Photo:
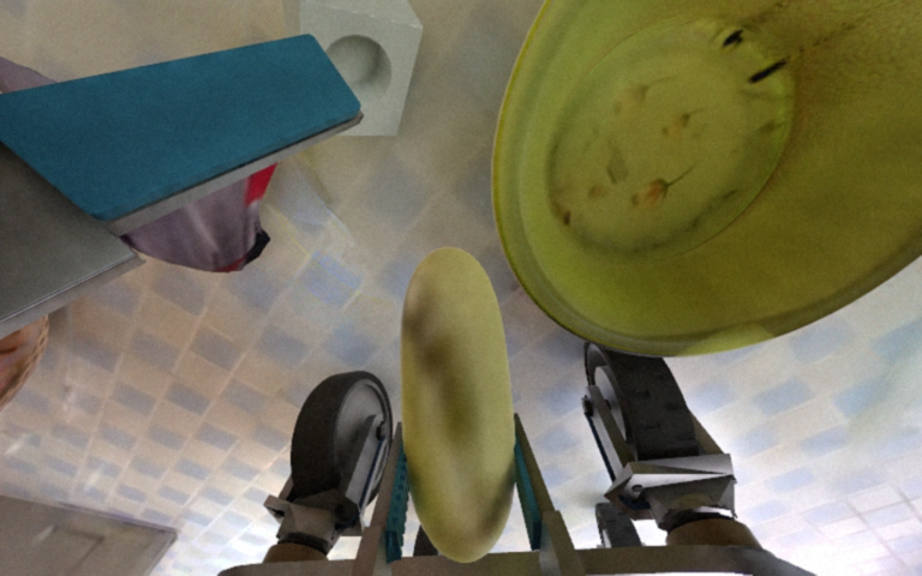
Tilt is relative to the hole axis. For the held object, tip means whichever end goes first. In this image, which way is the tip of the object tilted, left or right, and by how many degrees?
Right, 22.1 degrees
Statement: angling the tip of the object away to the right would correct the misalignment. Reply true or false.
false
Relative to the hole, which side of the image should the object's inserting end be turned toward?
Left
